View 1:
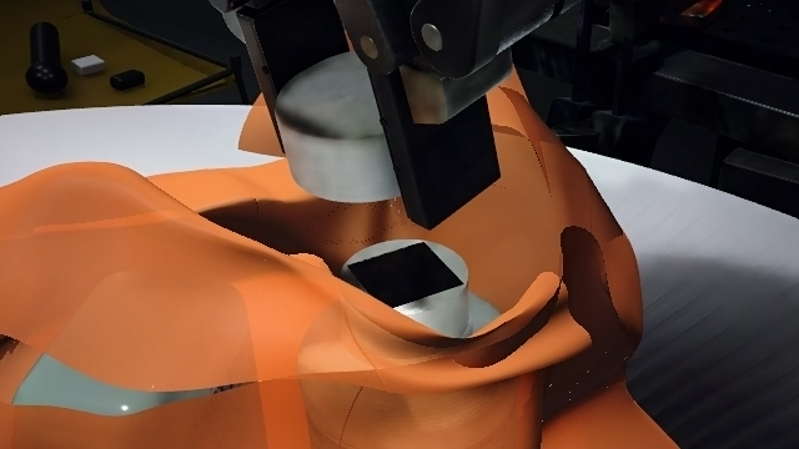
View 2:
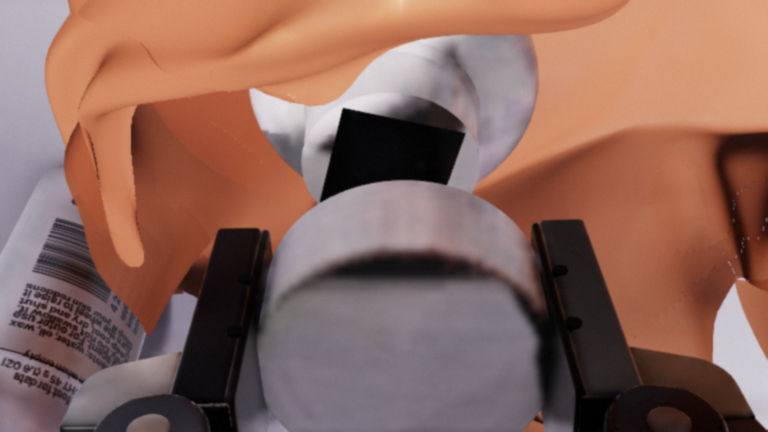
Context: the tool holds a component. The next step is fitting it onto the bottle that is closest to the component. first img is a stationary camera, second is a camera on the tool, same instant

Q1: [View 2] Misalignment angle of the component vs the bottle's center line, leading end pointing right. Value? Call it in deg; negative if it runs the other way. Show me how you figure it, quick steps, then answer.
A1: Leading end at [404, 297]
10 mm back along its center line: [404, 344]
If it were straight, that would be at [403, 350]
The difference has a component of 0.7 px right
At about 7.47 px/mm, that's 0.7 / 7.47 = 0.1 mm
Its rear end leans asin(0.1 / 10) = 1° that way, so its leading end points left
So: -1
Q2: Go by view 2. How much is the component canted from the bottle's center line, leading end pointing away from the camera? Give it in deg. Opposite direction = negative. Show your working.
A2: If it were straight, the component would be seen about 46° from end-on
It's seen about 39° from end-on
Its rear end leans 46 - 39 = 7° toward the camera, so its leading end points away from the camera
So: 7
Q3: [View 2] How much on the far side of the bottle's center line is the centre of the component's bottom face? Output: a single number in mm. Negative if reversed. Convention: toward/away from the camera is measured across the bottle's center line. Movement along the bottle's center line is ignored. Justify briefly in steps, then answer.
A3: View 2: leading end at [404, 297], bottle at [390, 167]
View 1: leading end at [377, 150], bottle at [403, 274]
Let g be the gap along the axis, d the offset away from view 2's camera, and s the offset to the right in view 2
s ≈ 2.7 mm
In view 2 it looks 18.3 mm out along the axis: 0.62 g + 0.79 d - 0.01 s = 18.3
In view 1 it looks -4.1 mm across the axis (right is positive): 0.8 d - 0.6 s = -4.1
Solving: g = 33.5 mm, d = -3.1 mm
So: -3.1
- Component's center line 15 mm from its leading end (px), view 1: [365, 90]
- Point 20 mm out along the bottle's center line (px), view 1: [399, 203]
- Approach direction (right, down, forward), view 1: [0.05, 0.84, 0.54]
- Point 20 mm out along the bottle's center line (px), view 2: [387, 246]
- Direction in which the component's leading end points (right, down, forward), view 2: [0.02, -0.56, 0.83]
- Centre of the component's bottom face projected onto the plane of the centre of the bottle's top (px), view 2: [406, 153]
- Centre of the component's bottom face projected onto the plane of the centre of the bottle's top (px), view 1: [386, 275]
